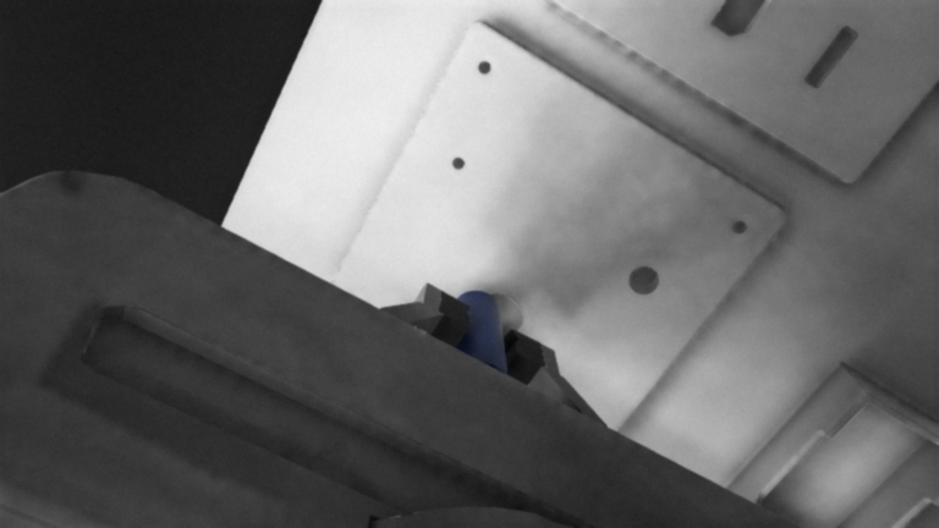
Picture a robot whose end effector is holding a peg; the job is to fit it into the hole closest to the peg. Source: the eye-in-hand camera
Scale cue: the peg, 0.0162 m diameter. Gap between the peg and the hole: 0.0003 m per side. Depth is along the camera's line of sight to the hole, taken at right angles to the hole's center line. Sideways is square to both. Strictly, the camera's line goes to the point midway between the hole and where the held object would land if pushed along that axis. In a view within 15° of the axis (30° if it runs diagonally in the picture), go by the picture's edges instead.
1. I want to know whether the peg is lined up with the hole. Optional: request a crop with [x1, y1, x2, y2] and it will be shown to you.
[390, 220, 550, 380]
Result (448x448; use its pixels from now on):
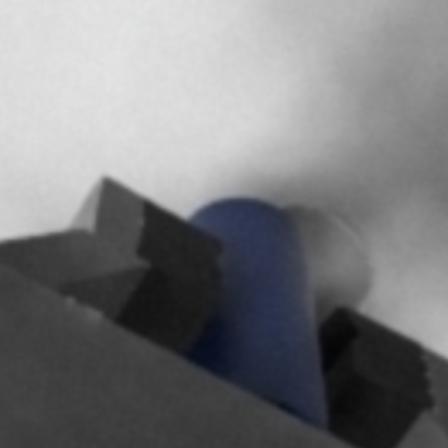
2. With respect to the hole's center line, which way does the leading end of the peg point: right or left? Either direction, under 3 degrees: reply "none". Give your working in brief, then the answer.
Leading end at [239, 258]
30 mm back along its center line: [242, 379]
If it were straight, that would be at [182, 354]
The difference has a component of 64.5 px right
At about 9.73 px/mm, that's 64.5 / 9.73 = 6.6 mm
Its tail end leans asin(6.6 / 30) = 13° that way, so its leading end points left
Answer: Left
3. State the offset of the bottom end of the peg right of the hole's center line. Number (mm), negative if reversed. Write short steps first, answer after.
Leading end at [239, 258], hole at [300, 276]
Gap along the axis ≈ 2.1 mm
Pushed straight in, it lands at [242, 253]
Its miss has a component of 61.6 px left
Scale that way ≈ 8.33 px/mm
Offset = 61.6 / 8.33 = 7.4 mm
Answer: -7.4
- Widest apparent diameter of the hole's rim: 144 px
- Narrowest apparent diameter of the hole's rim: 133 px
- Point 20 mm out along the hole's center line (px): [270, 337]
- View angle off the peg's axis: 24 degrees
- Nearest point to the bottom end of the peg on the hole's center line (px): [297, 281]
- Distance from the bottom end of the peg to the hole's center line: 7.4 mm
